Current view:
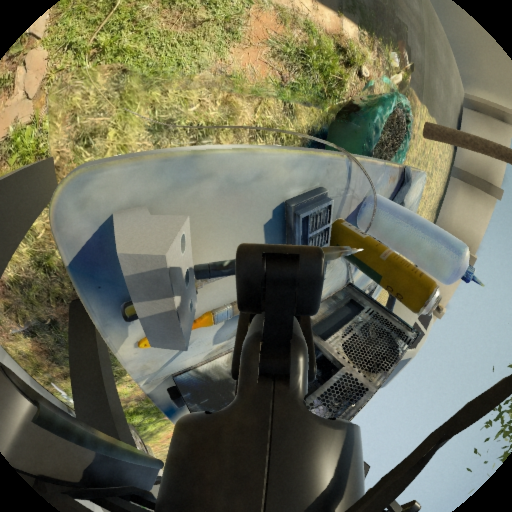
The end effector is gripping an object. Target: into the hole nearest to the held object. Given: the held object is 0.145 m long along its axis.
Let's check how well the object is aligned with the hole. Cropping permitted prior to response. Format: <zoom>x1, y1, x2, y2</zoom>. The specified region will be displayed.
<zoom>170, 220, 270, 320</zoom>
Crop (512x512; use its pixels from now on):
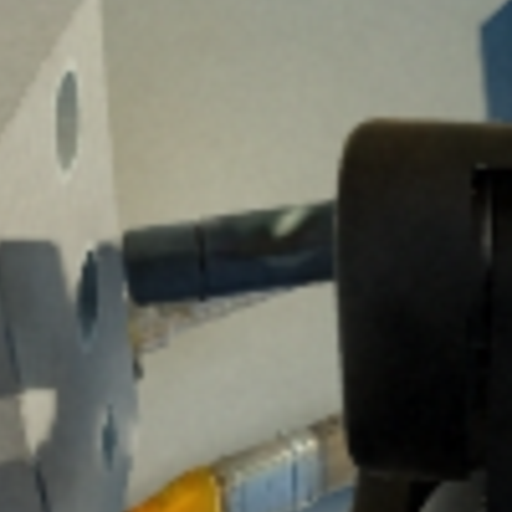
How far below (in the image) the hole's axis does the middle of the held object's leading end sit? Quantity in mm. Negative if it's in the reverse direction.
-4
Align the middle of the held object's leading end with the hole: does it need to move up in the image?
no
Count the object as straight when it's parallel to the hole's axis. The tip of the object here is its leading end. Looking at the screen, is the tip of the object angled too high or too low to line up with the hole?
Too low
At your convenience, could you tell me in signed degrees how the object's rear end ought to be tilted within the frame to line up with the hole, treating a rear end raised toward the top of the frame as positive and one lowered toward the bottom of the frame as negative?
-10.3°
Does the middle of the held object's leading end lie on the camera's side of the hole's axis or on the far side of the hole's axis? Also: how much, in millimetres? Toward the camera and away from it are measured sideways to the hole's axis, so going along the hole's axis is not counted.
Unclear from this view: probably between 7 mm to the camera's side and 7 mm to the far side. I'd look again from closer, or from another side.
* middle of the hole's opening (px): [88, 296]
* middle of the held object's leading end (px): [125, 269]
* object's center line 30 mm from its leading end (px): [327, 241]
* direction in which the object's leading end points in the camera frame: [-0.98, 0.13, -0.17]
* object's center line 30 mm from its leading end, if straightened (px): [330, 278]
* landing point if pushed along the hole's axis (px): [92, 267]
